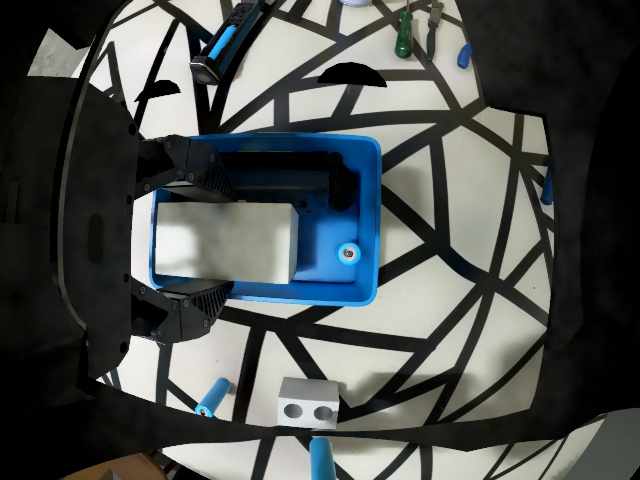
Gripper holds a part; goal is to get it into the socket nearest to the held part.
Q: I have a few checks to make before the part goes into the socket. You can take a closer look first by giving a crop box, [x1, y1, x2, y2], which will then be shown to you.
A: [270, 360, 390, 480]
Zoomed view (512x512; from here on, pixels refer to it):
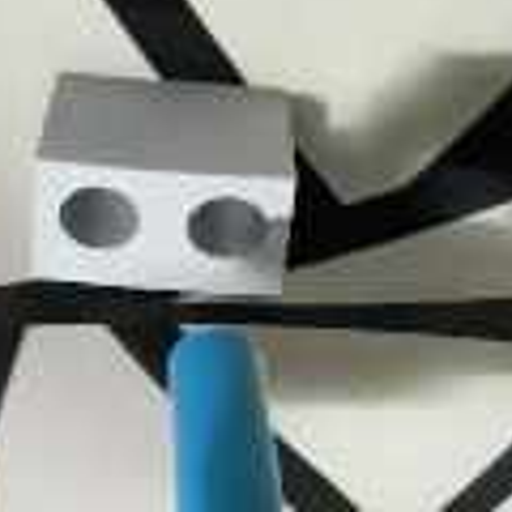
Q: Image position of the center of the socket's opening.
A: [226, 228]
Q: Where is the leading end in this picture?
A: [214, 358]
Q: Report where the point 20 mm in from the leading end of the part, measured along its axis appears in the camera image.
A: [221, 424]
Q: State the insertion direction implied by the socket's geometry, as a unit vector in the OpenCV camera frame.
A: [0.00, 0.01, 1.00]
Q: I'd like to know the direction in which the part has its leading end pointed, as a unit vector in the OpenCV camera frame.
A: [-0.06, 0.01, 1.00]
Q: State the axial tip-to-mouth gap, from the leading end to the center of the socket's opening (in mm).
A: 48.6
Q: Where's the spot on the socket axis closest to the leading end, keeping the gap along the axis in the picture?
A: [228, 359]
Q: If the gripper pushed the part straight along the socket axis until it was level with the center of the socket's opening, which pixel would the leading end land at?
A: [214, 227]
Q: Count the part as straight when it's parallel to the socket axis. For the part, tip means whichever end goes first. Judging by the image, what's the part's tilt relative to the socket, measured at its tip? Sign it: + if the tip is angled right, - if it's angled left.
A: -3°
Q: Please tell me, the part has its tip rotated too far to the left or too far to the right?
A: Too far to the left.
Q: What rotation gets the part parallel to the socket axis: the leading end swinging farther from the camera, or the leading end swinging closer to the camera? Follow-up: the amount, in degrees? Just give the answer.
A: 0°
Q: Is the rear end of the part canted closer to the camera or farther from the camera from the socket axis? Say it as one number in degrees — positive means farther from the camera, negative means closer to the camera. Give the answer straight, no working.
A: 0
